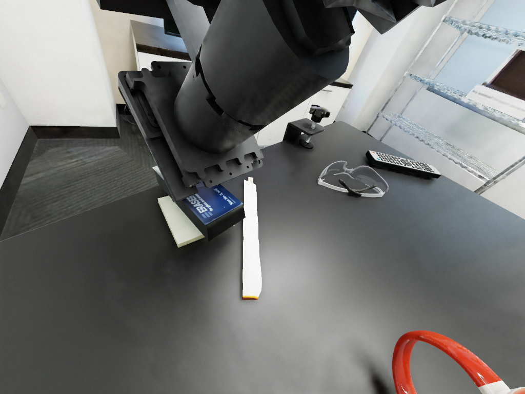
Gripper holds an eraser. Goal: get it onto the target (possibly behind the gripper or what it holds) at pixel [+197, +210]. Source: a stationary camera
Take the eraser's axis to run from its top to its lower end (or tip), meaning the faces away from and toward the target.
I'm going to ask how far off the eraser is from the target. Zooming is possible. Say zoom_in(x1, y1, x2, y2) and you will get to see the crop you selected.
zoom_in(110, 130, 250, 270)
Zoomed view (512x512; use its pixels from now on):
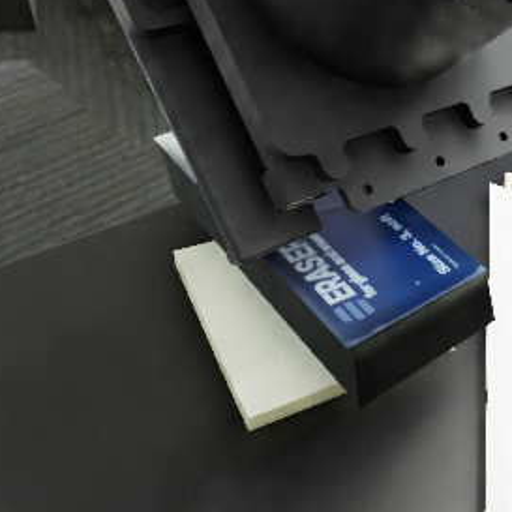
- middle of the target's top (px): (317, 293)
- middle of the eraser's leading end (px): (326, 254)
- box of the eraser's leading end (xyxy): [174, 146, 497, 409]
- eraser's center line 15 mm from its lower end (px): (321, 223)
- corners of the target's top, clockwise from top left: (172, 250), (370, 200), (461, 336), (246, 420)
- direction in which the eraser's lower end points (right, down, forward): [-0.10, 0.73, 0.68]
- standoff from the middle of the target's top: 16.8 mm
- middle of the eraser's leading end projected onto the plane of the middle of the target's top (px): (325, 285)
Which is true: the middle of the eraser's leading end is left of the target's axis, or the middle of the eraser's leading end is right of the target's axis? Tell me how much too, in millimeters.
2.9 mm right
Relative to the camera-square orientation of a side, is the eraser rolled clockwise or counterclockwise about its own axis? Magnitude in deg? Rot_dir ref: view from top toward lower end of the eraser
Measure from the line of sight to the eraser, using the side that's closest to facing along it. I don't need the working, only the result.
25° counterclockwise
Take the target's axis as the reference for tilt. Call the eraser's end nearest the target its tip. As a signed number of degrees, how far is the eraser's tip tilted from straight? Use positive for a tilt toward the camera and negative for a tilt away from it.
+4°
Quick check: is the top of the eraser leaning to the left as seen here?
Yes.
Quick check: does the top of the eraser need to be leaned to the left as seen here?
No.
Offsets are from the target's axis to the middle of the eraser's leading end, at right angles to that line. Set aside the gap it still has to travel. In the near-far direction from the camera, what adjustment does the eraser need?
Move it nearer the camera.
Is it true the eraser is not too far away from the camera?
No
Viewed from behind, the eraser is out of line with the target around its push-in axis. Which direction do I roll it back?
Clockwise
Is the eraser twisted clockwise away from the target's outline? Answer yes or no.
No
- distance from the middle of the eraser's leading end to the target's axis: 5.1 mm
